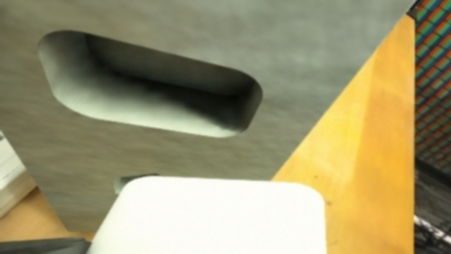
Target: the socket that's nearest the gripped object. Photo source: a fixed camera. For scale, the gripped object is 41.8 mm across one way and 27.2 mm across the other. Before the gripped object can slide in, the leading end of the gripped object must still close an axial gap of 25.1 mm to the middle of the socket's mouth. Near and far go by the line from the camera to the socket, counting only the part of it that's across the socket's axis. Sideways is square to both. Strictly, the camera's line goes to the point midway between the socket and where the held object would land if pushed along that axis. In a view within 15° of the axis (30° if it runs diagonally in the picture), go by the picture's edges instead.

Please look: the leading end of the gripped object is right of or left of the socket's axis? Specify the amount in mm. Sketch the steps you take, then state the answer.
Leading end at (229, 213), socket at (162, 96)
Gap along the axis ≈ 25.1 mm
Pushed straight in, it lands at (242, 119)
Its miss has a component of 83.4 px right
Scale that way ≈ 3.98 px/mm
Offset = 83.4 / 3.98 = 21.0 mm
Final answer: 21.0 mm right
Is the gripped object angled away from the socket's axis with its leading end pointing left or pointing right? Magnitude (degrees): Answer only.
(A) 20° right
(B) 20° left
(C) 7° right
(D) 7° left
C
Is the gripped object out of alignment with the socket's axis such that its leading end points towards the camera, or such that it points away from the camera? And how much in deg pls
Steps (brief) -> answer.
If it were straight, the gripped object would be seen about 74° from end-on
It's seen about 63° from end-on
Its tail end leans 74 - 63 = 11° towards the camera, so its leading end points away from the camera
Final answer: 11° away
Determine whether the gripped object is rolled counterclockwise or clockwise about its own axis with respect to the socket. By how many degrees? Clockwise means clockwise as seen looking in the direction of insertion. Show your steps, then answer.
Across its leading end, its midline runs from (131, 210) to (320, 217)
Matched to the socket, that would run from (127, 195) to (313, 229)
So it's rolled about 17° counterclockwise
Final answer: 17° counterclockwise
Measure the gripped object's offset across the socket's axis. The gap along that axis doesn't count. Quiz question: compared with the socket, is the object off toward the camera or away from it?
Away from it
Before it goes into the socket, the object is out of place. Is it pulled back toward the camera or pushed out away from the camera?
Pushed out
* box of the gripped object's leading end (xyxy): [111, 173, 329, 243]
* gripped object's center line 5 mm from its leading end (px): (223, 237)
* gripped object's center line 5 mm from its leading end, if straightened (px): (225, 239)
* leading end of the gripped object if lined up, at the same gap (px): (120, 200)
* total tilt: 12°
